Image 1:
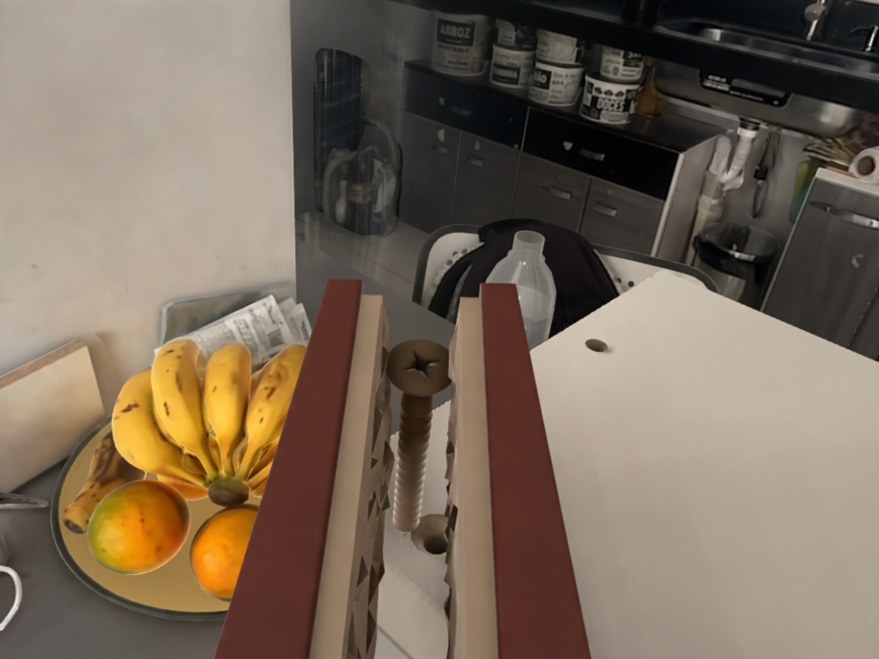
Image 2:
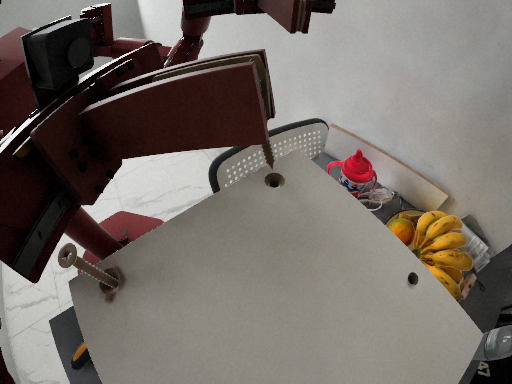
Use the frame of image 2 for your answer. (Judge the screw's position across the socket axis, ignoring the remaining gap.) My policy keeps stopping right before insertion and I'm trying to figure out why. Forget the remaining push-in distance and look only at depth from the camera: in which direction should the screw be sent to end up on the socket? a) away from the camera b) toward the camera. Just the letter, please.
b

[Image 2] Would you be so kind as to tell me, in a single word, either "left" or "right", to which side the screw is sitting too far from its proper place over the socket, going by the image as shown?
left

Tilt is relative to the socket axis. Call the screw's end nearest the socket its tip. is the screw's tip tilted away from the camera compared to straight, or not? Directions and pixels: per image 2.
no

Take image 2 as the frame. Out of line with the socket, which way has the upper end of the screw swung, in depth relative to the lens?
Away from the lens

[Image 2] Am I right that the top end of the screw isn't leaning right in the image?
Yes
